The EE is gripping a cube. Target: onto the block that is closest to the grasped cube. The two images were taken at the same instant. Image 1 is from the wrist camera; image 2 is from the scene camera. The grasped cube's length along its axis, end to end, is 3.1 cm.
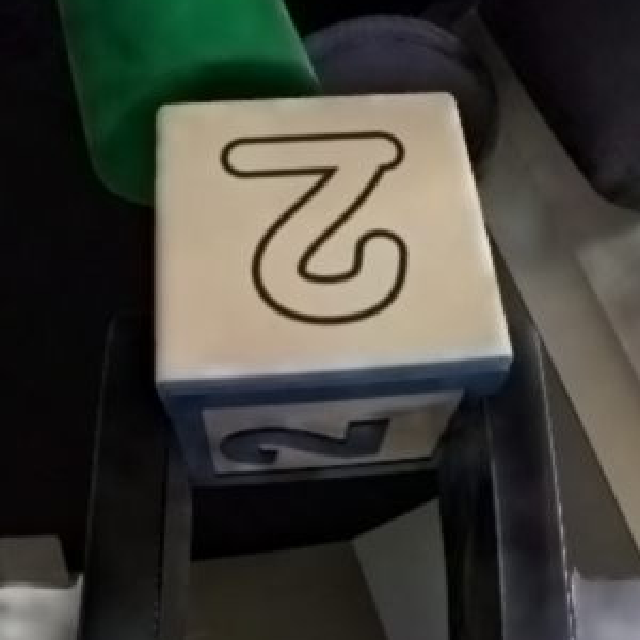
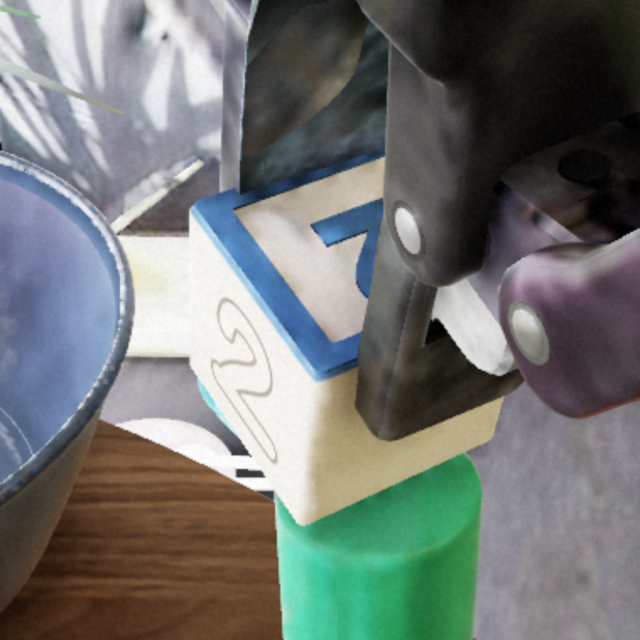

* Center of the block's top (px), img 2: (378, 484)
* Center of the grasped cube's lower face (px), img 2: (340, 403)
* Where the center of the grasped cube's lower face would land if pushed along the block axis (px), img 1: (279, 121)
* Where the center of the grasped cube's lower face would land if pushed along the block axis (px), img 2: (342, 451)
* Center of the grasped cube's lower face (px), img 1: (302, 179)

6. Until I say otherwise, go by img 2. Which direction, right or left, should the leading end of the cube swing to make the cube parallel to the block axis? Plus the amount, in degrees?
Right, 6°

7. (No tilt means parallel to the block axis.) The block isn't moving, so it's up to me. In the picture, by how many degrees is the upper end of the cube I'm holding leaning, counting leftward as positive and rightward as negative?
-6°
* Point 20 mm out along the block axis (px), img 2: (376, 369)
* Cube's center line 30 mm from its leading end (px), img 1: (328, 429)
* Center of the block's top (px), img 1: (212, 141)
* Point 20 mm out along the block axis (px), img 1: (261, 284)

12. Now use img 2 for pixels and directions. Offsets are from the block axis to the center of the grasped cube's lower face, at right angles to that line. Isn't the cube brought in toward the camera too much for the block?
No

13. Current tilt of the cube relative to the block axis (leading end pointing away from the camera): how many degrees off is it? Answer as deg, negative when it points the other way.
+12

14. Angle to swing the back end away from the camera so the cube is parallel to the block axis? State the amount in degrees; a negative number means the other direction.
+12
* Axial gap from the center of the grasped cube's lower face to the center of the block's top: 8.8 mm
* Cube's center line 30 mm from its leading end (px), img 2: (360, 249)
